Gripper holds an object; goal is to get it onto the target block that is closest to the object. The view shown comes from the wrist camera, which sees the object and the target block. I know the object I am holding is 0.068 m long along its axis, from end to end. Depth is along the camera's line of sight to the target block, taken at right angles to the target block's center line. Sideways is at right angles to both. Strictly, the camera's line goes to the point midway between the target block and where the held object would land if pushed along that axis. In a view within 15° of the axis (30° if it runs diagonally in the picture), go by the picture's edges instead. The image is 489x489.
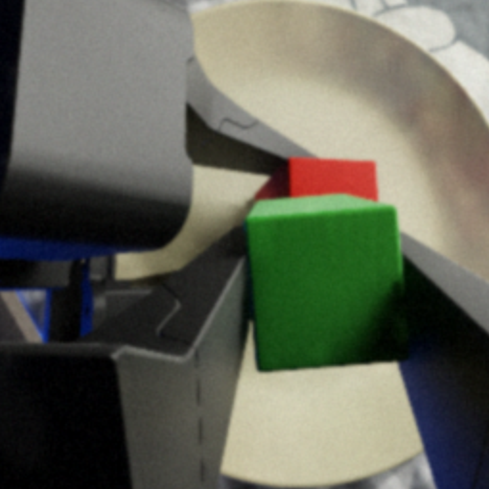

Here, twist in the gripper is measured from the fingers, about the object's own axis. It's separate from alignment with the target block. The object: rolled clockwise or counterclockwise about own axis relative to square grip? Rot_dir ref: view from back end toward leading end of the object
Counterclockwise

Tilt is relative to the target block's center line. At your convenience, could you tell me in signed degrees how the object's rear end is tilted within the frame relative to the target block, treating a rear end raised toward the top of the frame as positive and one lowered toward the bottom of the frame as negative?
-7°

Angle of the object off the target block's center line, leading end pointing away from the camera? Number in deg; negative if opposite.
17

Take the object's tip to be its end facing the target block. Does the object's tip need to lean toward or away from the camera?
It needs to lean toward the camera.

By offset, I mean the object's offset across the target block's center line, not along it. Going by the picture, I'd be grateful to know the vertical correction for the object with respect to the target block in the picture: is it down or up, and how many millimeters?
Up, 6.5 mm

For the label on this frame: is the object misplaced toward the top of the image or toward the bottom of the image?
Bottom

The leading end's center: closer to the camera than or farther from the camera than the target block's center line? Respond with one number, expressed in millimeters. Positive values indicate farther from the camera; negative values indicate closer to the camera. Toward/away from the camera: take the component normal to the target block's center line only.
-17.6

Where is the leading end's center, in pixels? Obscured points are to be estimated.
(303, 241)

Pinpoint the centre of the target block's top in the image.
(335, 204)

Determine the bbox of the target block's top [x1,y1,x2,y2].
[287, 156, 383, 252]

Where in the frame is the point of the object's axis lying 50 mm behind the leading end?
(318, 271)

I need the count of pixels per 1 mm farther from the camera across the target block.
2.8

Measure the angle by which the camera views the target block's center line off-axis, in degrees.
22 degrees

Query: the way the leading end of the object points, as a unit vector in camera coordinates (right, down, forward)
[0.02, -0.02, 1.00]

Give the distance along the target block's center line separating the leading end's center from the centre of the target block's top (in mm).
6.1 mm

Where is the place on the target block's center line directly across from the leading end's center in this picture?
(341, 200)

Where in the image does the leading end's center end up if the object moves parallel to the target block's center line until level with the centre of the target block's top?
(298, 244)

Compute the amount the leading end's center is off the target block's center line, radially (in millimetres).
18.8 mm
